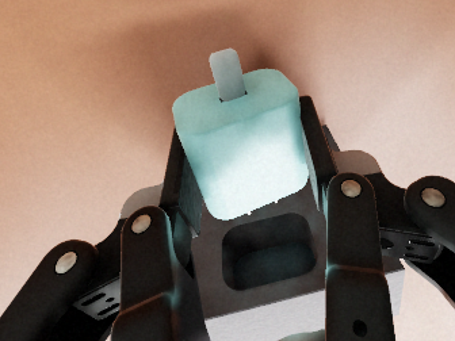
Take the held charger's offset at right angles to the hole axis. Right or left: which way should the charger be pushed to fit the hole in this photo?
It should be pushed to the left.

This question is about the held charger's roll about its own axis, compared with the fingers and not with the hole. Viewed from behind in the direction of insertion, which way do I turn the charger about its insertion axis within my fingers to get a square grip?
Clockwise

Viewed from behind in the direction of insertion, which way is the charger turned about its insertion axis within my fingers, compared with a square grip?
Anticlockwise

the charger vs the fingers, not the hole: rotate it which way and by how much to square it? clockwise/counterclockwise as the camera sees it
clockwise, 16.0°

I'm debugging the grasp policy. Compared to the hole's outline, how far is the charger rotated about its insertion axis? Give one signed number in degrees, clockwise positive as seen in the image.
-11.8°
